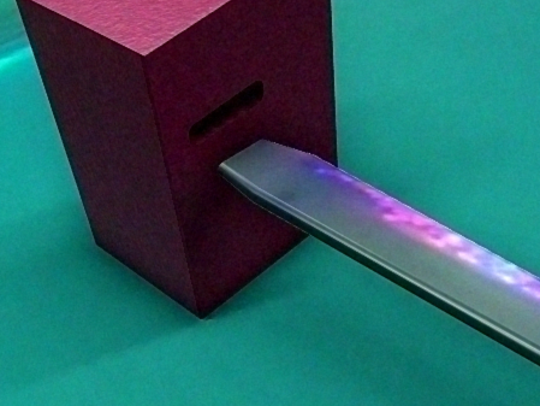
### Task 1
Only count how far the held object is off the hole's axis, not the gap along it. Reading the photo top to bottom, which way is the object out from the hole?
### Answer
Toward the bottom
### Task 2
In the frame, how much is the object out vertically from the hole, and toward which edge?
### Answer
4.2 mm, toward the bottom edge
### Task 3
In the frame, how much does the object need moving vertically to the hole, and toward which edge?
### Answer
4.2 mm, toward the top edge
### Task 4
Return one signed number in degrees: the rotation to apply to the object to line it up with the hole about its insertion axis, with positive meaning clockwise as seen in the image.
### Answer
-10
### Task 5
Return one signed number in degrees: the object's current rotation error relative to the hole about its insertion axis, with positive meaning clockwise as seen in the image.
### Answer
10
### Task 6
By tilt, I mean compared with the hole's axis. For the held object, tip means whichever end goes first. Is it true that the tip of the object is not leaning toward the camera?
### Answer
No
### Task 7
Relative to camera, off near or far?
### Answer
Far
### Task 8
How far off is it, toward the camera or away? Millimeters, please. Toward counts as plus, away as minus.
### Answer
-3.7 mm
